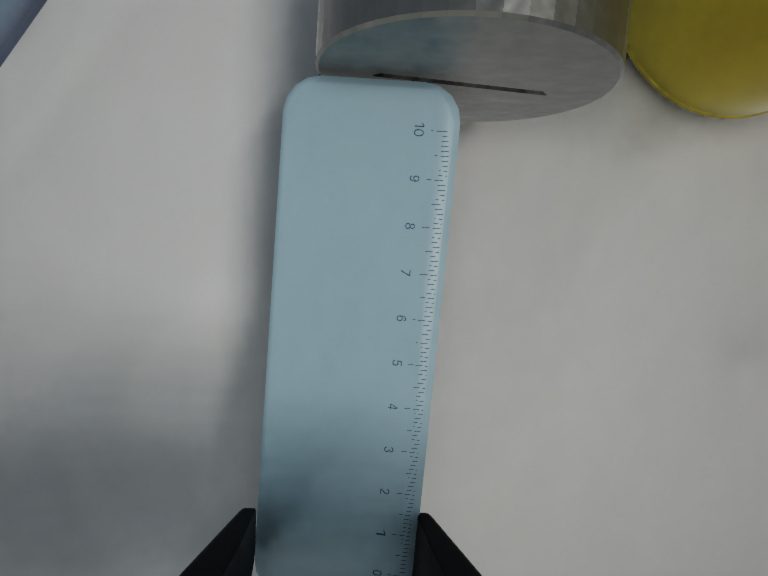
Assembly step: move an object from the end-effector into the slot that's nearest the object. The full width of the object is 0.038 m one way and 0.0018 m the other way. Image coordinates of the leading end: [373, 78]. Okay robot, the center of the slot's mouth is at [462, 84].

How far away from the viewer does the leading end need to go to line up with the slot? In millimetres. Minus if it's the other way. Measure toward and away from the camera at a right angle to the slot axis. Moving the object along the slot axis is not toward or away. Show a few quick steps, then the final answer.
Leading end at [373, 78], slot at [462, 84]
Gap along the axis ≈ 1.2 mm
Pushed straight in, it lands at [373, 72]
Its miss has a component of 6.4 px toward the viewer
Scale that way ≈ 1.62 px/mm
Offset = 6.4 / 1.62 = 4.0 mm
So: +4.0
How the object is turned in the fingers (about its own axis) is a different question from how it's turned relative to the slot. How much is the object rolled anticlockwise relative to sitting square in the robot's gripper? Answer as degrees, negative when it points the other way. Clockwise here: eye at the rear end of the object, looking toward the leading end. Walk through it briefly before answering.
Across its leading end, its midline runs from [302, 73] to [445, 82]
Square in the fingers, that would run from [300, 69] to [444, 86]
So it's rolled about 10° anticlockwise
So: +10
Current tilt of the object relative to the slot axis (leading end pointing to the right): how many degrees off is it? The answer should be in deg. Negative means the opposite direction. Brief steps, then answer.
Leading end at [373, 78]
50 mm back along its center line: [353, 312]
If it were straight, that would be at [356, 313]
The difference has a component of 3.1 px to the left
At about 4.52 px/mm, that's 3.1 / 4.52 = 0.7 mm
Its rear end leans asin(0.7 / 50) = 1° that way, so its leading end points to the right
So: +1
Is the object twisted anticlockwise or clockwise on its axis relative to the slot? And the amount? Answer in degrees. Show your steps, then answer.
Across its leading end, its midline runs from [302, 73] to [445, 82]
Matched to the slot, that would run from [300, 69] to [444, 86]
So it's rolled about 10° anticlockwise
So: 10° anticlockwise
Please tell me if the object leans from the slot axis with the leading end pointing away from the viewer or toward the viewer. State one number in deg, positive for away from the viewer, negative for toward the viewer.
-1
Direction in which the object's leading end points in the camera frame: [0.09, -0.99, -0.11]
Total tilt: 1°
